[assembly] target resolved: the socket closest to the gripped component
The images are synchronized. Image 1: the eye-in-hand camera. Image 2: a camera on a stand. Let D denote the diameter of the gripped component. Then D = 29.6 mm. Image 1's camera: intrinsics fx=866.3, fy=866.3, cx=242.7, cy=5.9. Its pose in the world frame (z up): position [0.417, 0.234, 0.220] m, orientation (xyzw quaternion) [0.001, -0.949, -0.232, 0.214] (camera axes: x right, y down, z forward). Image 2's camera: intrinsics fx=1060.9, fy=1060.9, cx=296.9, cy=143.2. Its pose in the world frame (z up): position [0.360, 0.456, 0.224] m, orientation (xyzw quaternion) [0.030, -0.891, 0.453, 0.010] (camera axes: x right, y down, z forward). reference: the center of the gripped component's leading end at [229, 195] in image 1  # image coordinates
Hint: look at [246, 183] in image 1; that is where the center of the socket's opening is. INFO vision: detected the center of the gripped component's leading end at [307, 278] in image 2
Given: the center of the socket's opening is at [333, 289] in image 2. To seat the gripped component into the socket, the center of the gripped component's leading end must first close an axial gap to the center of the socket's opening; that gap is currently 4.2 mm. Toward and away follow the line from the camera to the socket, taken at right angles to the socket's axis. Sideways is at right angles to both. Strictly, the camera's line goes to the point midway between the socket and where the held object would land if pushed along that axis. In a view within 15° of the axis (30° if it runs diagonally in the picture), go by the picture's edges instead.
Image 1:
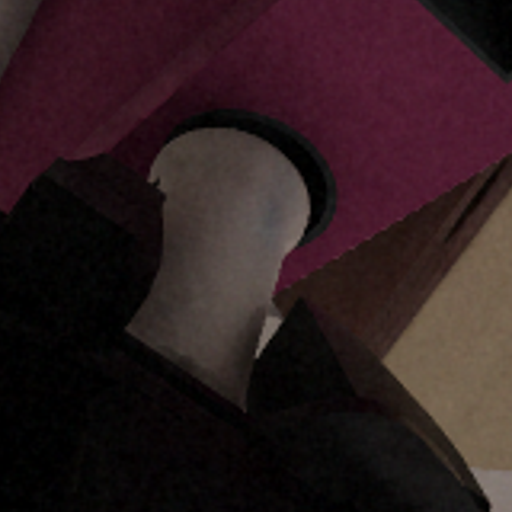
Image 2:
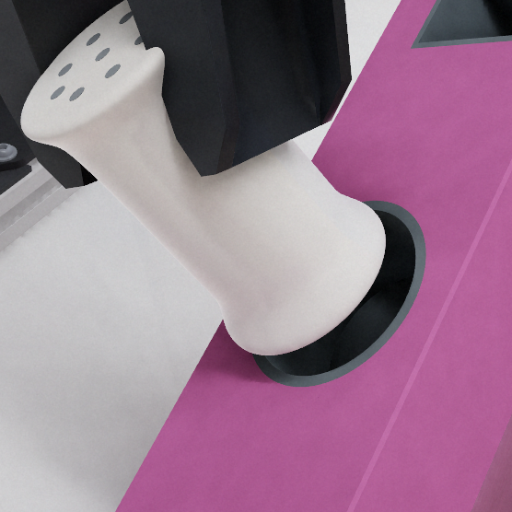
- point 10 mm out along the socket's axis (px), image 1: [231, 221]
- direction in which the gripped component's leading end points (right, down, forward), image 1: [0.22, -0.42, 0.88]
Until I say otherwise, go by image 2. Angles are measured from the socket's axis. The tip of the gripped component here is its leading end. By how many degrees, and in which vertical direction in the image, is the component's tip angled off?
5° down
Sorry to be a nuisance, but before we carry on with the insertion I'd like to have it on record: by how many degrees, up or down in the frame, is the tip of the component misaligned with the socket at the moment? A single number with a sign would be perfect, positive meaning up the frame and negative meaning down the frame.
-5°
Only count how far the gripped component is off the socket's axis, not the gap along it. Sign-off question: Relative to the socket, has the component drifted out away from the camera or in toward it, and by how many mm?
Out away from the camera, 1 mm
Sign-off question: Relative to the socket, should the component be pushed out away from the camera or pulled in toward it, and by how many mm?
In toward the camera, 1 mm
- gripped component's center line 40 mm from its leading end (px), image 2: [145, 101]
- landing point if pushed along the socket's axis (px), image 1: [235, 179]
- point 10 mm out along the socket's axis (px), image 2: [296, 254]
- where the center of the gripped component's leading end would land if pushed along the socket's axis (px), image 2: [323, 292]
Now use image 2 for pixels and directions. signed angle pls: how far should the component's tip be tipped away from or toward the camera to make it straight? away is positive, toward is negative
+3°
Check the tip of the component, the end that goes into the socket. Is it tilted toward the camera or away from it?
Toward the camera
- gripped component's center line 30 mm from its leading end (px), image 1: [181, 317]
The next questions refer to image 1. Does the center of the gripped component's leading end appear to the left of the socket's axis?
yes
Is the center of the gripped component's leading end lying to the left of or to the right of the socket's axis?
left
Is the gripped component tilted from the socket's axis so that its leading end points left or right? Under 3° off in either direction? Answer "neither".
neither
